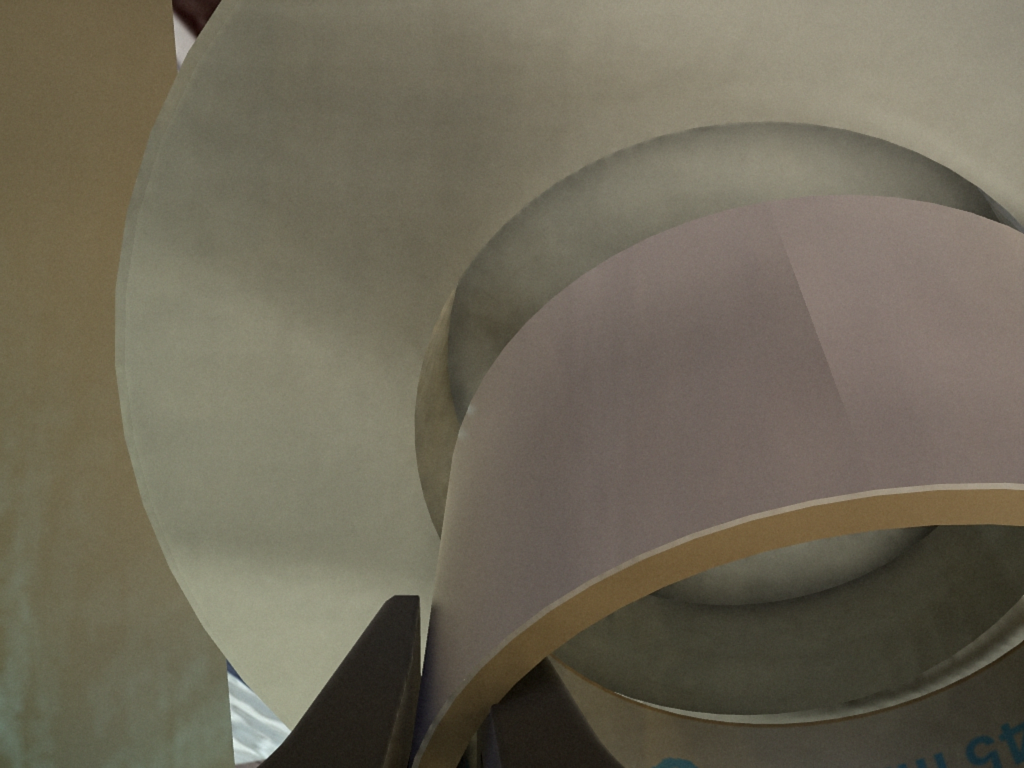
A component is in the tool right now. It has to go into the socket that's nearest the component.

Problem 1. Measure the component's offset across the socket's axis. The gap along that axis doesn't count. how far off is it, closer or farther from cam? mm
farther, 4 mm
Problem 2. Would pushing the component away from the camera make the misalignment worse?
Yes
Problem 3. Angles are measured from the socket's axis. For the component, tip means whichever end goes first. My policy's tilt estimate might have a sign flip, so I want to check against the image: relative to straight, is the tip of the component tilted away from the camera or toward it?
The tip is tilted toward the camera.
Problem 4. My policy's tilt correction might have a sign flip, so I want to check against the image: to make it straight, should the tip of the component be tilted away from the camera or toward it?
The tip should be tilted away from the camera.
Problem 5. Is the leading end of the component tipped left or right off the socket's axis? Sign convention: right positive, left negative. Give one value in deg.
-1.7
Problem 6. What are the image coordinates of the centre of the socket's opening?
(741, 456)
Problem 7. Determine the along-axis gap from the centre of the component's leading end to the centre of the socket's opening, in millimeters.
10 mm
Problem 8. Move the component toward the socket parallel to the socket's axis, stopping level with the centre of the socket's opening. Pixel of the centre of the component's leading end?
(784, 474)
